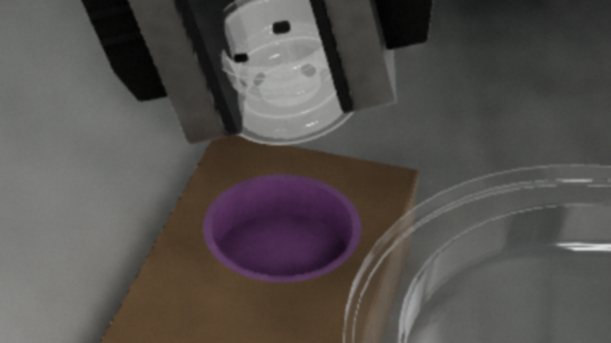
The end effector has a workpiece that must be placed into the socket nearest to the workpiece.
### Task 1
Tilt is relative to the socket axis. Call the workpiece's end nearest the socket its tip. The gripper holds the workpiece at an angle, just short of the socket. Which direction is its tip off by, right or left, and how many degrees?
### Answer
Right, 11 degrees
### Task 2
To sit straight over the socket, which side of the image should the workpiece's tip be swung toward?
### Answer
Left
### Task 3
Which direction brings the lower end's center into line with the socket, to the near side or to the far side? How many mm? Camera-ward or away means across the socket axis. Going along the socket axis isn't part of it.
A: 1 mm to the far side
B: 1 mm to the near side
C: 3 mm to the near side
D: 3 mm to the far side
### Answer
D
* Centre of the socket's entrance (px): (282, 225)
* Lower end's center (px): (293, 99)
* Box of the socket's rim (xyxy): [211, 179, 352, 276]
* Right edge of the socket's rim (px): (353, 226)
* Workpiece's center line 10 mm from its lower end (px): (279, 39)
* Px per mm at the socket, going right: 6.7
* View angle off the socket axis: 47°
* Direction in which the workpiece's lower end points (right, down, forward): [0.20, 0.67, 0.71]
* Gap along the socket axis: 26 mm
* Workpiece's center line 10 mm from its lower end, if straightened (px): (294, 35)
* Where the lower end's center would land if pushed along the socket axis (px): (291, 241)
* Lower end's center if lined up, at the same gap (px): (283, 84)
